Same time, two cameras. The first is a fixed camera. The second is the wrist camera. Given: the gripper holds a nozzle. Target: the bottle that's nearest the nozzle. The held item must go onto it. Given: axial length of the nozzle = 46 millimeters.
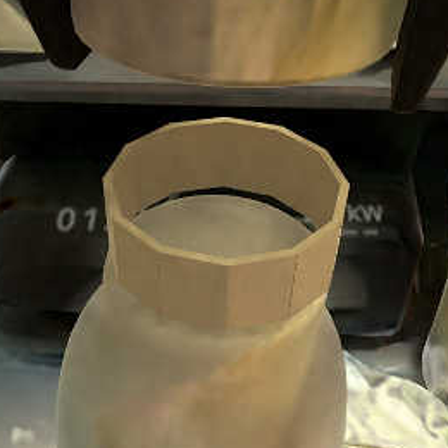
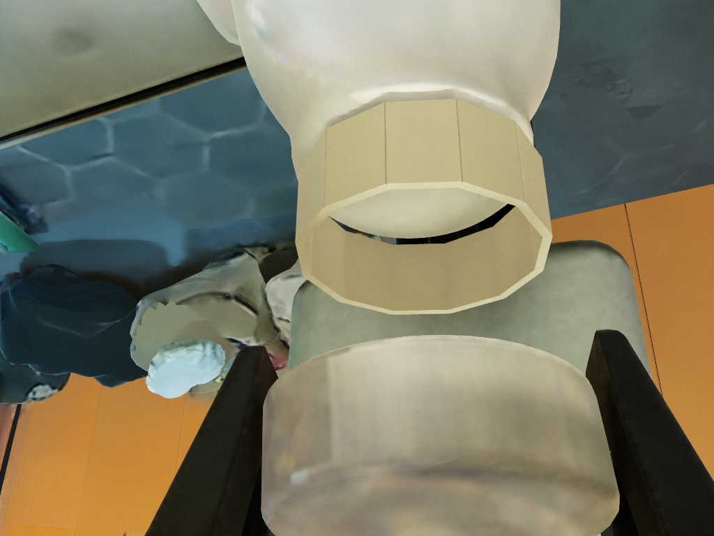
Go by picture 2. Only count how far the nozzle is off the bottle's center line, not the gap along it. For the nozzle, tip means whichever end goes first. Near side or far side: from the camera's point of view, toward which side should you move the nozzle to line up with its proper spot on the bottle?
Far side
